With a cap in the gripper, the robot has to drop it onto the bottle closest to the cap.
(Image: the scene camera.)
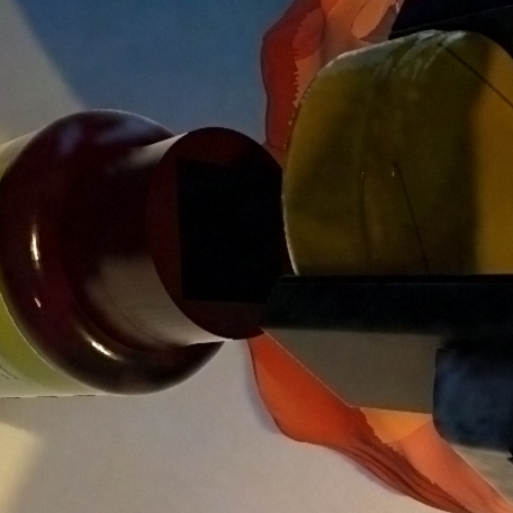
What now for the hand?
Swing the cap's tail end 5° up in the image and 2° towards the camera, pivoting on its leading end. Then guide it straight on.
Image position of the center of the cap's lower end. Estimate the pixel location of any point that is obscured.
(381, 207)
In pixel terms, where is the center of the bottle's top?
(233, 235)
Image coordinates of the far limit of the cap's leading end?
(459, 190)
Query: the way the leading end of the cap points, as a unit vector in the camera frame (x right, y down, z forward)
[-0.78, -0.10, 0.62]
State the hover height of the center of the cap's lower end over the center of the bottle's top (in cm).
3.01 cm
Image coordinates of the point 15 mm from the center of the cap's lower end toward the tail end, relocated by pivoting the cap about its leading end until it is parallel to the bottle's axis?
(473, 188)
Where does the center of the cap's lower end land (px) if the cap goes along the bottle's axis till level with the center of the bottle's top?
(235, 236)
